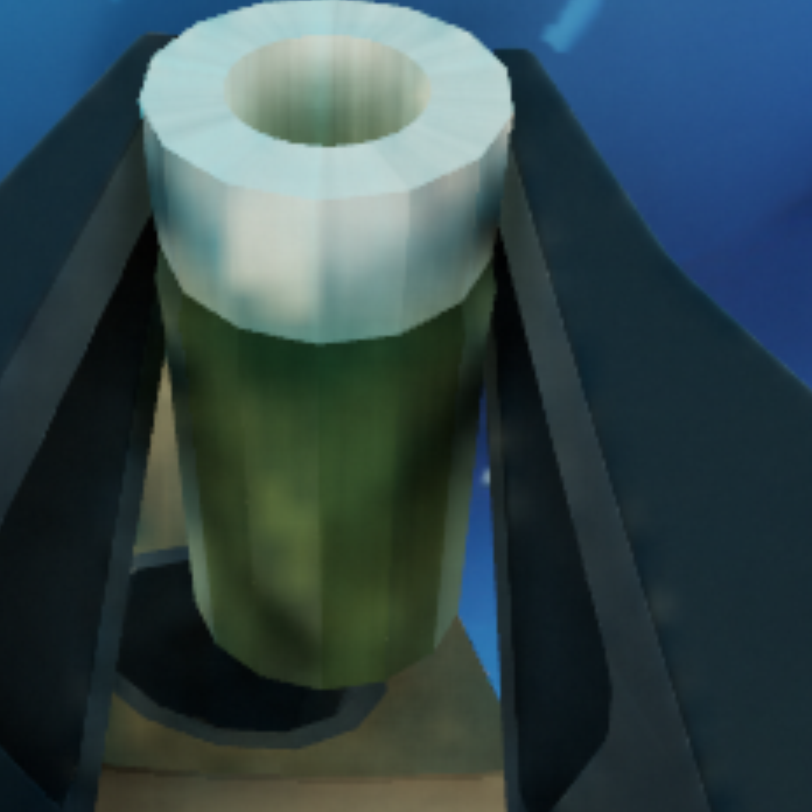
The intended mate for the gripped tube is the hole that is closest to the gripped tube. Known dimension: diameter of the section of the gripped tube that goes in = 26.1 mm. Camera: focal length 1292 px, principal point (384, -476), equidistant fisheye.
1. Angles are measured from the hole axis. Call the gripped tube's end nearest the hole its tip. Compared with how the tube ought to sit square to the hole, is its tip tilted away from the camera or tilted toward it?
Away from the camera
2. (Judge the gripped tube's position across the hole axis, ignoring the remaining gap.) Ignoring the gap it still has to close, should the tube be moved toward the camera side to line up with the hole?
Yes
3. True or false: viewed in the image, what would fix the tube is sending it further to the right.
False
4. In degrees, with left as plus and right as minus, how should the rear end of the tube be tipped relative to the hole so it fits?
-11°
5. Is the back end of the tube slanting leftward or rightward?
It slants leftward.
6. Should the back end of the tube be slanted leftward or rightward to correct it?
It should be slanted rightward.
